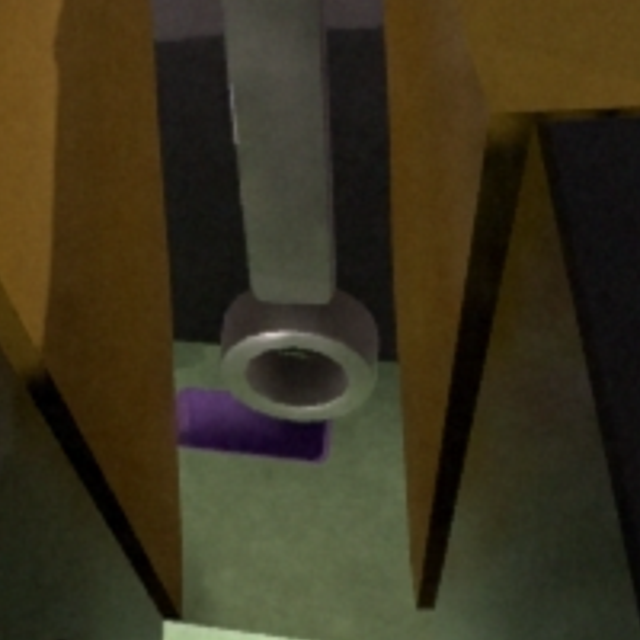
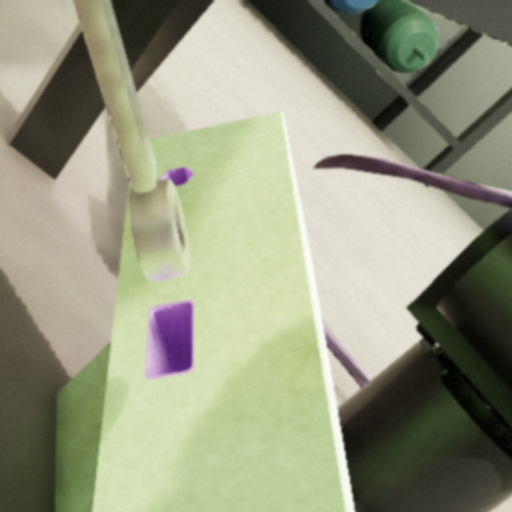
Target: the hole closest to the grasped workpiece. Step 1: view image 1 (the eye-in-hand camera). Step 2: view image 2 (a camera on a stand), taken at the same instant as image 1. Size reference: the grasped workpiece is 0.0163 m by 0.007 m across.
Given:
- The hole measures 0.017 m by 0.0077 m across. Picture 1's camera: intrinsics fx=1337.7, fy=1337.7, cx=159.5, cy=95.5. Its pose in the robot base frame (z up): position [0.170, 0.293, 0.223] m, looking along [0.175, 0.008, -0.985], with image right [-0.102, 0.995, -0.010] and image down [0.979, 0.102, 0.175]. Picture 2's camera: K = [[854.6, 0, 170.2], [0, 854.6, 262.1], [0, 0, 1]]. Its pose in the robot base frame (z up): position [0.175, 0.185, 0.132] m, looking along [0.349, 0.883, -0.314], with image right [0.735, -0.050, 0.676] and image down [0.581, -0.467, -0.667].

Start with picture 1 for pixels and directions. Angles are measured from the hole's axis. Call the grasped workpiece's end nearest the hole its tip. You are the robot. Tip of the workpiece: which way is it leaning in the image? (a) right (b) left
a
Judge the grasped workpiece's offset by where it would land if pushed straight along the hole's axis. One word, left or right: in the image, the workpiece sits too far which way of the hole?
right
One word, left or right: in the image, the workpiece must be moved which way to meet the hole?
left
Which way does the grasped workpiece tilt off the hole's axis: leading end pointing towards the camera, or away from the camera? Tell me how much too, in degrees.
1 degree away
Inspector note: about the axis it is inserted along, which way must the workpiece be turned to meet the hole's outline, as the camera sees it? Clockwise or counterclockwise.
clockwise
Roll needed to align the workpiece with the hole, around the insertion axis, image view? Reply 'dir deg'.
cw 2
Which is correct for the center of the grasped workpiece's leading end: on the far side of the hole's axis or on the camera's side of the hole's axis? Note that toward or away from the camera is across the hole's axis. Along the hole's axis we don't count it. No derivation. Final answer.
Camera's side
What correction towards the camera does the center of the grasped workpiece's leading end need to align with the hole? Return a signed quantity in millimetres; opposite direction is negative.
-3.4
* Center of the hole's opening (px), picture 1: (250, 424)
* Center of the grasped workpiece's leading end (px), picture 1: (301, 396)
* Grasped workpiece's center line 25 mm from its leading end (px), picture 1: (290, 247)
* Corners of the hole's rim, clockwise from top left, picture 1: (183, 389), (328, 404), (321, 462), (172, 444)
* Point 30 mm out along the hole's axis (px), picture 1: (241, 252)
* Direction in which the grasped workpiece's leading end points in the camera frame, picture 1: [0.11, 0.72, 0.68]
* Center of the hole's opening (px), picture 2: (170, 337)
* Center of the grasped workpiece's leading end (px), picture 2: (170, 267)
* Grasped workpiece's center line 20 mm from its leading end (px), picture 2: (142, 171)
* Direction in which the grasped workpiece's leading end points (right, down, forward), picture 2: [0.22, 0.75, 0.62]
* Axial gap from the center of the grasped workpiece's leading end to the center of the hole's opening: 10.2 mm
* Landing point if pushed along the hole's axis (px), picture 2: (185, 311)
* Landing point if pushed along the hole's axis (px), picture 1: (302, 449)
